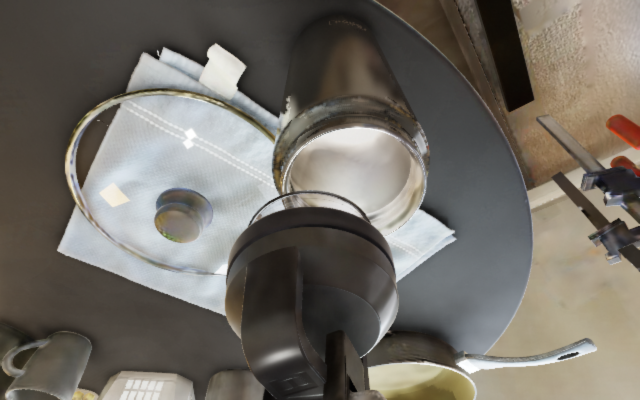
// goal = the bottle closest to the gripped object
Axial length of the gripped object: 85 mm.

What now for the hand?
Tilt the gripped object's back end 2.2° to the left and 2.7° further from the camera, pivoting on its leading end. Move the gripped object 24 mm to the right and 26 mm nearer to the camera. Then guide it straight in.
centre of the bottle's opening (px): (353, 191)
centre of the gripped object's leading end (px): (310, 241)
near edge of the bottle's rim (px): (353, 128)
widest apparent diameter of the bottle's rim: 139 px
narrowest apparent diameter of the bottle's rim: 111 px
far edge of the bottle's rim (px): (353, 241)
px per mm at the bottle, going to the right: 2.0
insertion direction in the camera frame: [-0.01, -0.62, 0.79]
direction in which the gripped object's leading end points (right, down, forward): [-0.04, -0.57, 0.82]
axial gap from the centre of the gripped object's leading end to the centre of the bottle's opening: 8 mm
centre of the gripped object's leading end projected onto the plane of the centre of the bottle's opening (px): (310, 231)
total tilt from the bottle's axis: 3.5°
